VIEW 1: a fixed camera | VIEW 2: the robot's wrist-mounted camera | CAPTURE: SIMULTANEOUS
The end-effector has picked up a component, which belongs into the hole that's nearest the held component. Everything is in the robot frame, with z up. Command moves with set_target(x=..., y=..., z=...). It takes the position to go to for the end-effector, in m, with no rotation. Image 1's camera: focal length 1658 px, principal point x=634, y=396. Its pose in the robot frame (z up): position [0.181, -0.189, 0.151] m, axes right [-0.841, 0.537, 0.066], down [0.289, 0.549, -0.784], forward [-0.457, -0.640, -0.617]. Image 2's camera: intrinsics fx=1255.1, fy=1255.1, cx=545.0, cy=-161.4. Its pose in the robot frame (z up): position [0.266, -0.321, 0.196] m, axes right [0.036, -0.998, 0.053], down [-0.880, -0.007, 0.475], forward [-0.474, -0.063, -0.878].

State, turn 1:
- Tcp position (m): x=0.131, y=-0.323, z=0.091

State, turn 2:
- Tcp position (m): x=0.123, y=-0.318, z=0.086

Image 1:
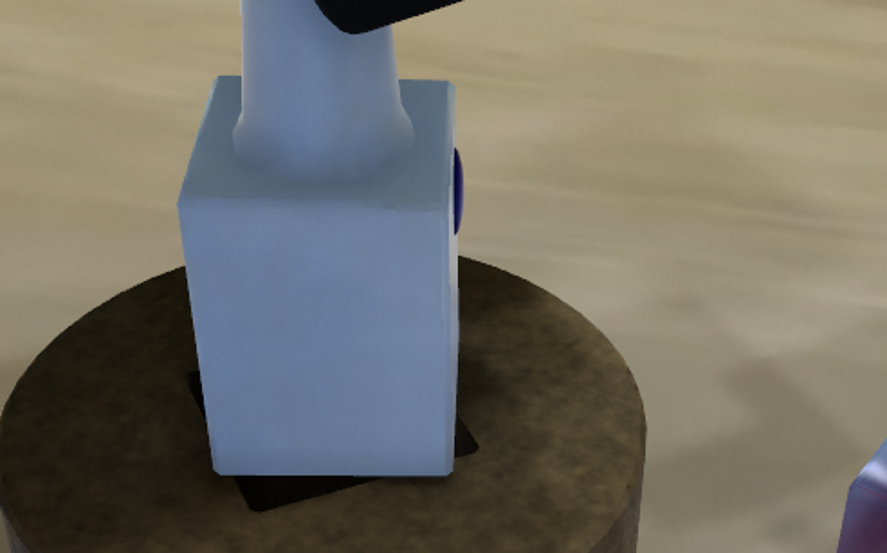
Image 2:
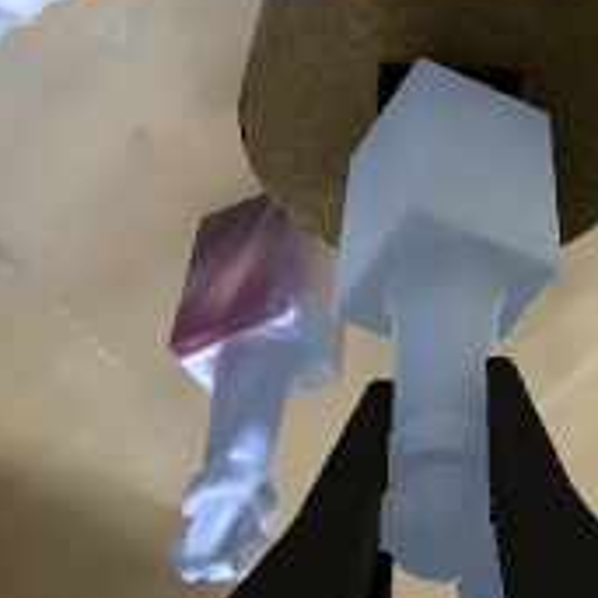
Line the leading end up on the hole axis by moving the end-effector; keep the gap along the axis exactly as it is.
set_target(x=0.125, y=-0.318, z=0.086)
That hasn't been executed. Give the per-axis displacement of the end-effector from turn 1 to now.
x=-0.008, y=0.005, z=-0.005
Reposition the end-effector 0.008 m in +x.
set_target(x=0.131, y=-0.318, z=0.086)
